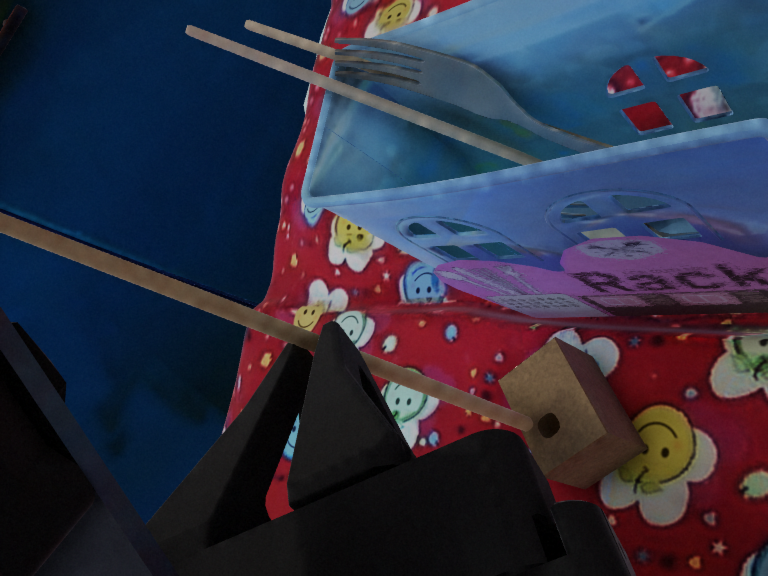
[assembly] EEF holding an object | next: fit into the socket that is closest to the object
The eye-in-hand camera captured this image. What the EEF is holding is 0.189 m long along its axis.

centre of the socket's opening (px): [548, 425]
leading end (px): [528, 424]
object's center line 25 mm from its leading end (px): [485, 408]
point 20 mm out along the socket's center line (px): [515, 413]
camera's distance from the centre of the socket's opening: 25.9 cm
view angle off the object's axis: 35 degrees
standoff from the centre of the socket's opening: 2.1 mm
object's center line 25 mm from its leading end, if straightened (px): [485, 408]
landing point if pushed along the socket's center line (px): [531, 425]

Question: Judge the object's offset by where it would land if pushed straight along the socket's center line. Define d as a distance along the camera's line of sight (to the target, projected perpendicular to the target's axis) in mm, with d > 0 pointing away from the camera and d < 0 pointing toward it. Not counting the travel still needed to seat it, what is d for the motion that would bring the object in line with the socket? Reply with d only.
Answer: -6.7

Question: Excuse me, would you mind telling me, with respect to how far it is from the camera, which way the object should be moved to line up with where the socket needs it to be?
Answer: Nearer the camera

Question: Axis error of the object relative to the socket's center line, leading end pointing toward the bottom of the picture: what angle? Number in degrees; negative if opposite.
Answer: 1
